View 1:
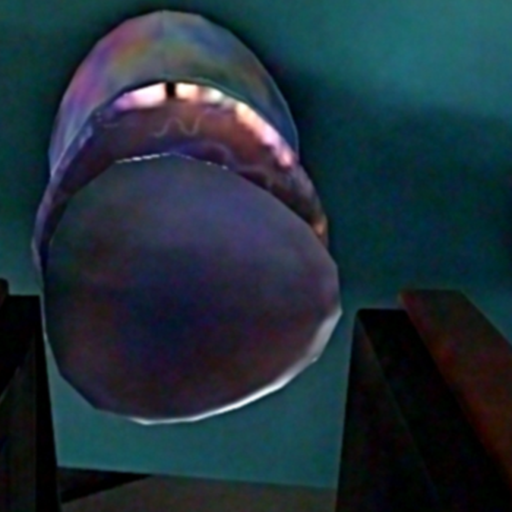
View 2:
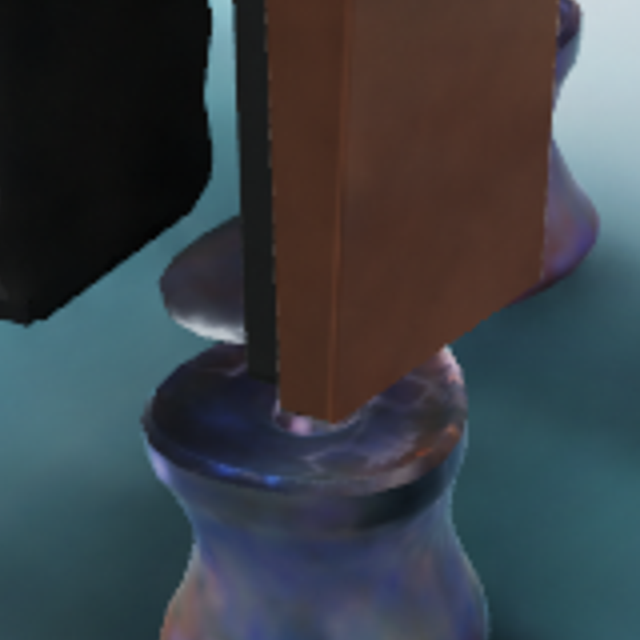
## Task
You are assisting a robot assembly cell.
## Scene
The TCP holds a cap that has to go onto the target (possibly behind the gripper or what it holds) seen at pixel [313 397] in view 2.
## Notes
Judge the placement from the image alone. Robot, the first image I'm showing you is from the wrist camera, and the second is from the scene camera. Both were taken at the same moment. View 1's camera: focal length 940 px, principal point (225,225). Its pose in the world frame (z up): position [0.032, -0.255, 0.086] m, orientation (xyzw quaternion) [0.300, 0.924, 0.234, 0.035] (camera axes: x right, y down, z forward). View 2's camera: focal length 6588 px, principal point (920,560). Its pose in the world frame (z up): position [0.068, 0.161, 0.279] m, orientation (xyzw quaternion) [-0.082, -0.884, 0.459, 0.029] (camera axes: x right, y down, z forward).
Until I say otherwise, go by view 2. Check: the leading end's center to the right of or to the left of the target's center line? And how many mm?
0.4 mm right
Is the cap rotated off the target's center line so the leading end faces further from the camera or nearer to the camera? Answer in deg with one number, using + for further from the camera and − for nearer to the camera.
-4
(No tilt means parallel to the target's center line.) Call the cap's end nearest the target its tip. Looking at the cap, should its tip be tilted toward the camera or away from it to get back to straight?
away
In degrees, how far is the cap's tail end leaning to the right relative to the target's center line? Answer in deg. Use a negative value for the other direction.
1
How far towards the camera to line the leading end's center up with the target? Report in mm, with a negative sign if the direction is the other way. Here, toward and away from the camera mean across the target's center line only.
0.5
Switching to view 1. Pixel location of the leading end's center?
(185,292)
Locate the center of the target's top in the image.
(180,237)
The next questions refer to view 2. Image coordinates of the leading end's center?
(307,281)
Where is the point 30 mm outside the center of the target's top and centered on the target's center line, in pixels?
(278,29)
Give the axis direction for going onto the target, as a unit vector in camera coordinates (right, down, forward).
[0.02, 0.82, 0.58]
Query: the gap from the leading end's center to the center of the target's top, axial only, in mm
9.3
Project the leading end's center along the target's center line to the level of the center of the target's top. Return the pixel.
(318,392)
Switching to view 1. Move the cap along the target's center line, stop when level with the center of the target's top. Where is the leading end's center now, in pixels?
(180,229)
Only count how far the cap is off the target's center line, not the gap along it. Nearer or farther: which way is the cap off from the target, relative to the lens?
Nearer
